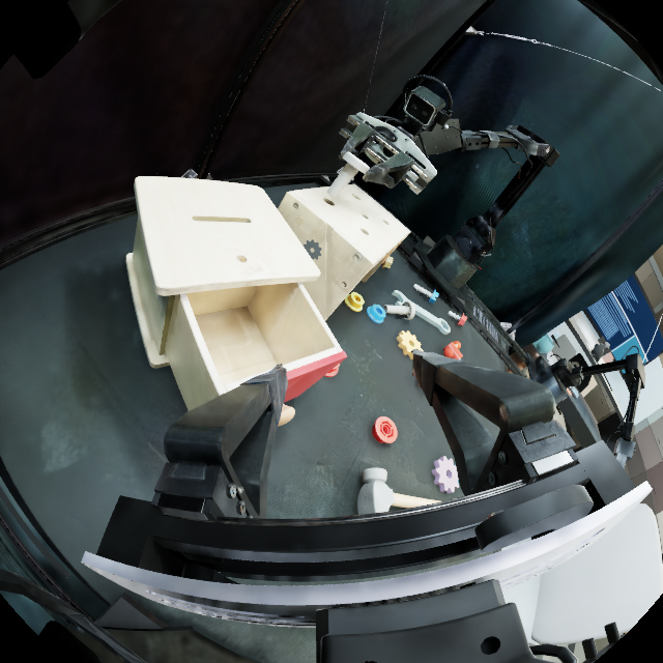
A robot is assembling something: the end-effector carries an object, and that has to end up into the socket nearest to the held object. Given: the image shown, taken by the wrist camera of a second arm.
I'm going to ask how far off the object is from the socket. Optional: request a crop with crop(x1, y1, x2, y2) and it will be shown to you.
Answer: crop(270, 120, 380, 230)
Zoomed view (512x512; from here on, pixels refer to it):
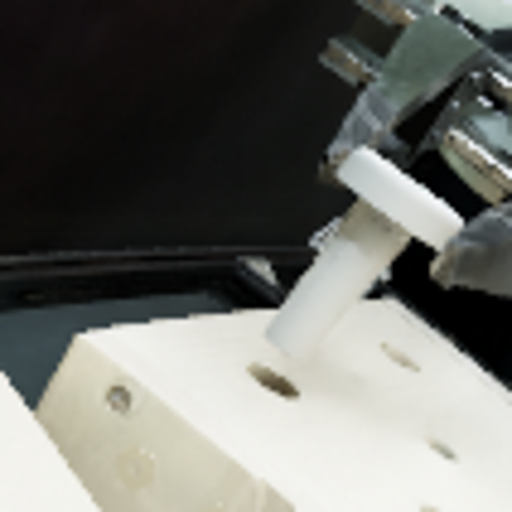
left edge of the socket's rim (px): (247, 364)
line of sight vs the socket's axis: 70 degrees
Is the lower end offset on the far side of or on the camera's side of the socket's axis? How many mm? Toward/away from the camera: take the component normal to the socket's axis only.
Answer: Can't tell exactly from this view: probably between 8.0 mm to the camera's side and 9.0 mm to the far side. A closer look or another angle would help.
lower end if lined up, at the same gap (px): (293, 351)
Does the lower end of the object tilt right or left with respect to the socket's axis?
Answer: left
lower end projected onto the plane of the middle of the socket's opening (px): (263, 377)
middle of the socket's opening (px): (272, 380)
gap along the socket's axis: 10.3 mm
